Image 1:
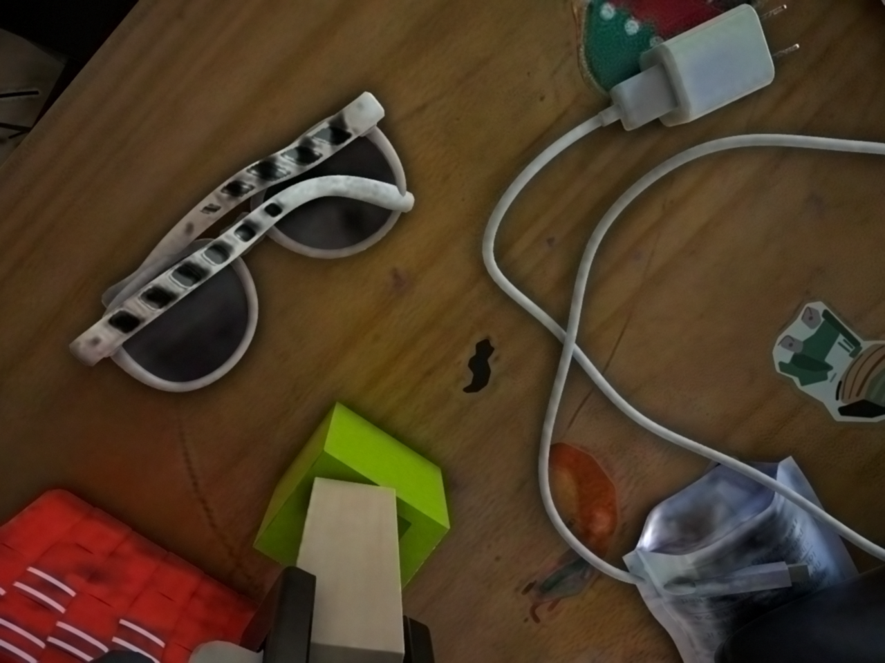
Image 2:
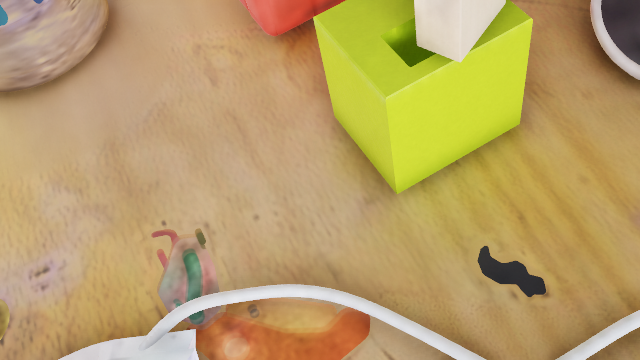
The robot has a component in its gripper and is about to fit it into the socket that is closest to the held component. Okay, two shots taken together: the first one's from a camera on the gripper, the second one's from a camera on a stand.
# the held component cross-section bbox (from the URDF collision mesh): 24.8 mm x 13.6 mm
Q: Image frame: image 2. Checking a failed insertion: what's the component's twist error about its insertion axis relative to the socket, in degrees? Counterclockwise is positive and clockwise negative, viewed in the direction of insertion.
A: 24.4°
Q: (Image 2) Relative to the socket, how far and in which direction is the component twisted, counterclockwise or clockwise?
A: It's twisted 24.4° counterclockwise.
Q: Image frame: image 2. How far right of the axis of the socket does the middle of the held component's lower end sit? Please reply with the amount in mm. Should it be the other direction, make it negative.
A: 7.2
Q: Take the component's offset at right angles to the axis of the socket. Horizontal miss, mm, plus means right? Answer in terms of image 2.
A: 7.2 mm
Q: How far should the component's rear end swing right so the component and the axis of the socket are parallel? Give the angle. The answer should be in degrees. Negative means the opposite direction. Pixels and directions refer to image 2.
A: 0.3
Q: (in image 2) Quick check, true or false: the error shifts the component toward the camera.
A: False
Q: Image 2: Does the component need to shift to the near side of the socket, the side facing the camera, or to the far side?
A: near
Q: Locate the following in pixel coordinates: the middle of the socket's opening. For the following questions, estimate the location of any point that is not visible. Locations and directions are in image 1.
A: [363, 520]
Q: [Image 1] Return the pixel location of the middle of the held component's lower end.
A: [351, 502]
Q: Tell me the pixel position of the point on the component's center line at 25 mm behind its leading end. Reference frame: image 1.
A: [348, 545]
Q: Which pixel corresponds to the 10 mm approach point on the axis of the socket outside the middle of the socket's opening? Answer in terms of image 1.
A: [361, 537]
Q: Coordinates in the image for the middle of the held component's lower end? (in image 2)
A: [461, 24]
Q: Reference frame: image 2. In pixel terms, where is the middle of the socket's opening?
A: [434, 29]
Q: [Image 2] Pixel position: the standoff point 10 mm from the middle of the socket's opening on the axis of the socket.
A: [434, 2]
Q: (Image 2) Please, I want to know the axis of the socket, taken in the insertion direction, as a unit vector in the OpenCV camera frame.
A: [0.16, 0.56, 0.81]
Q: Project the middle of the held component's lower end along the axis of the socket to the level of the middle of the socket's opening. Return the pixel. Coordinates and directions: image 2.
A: [461, 25]
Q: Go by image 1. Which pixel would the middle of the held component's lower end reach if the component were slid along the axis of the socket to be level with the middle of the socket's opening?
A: [351, 501]
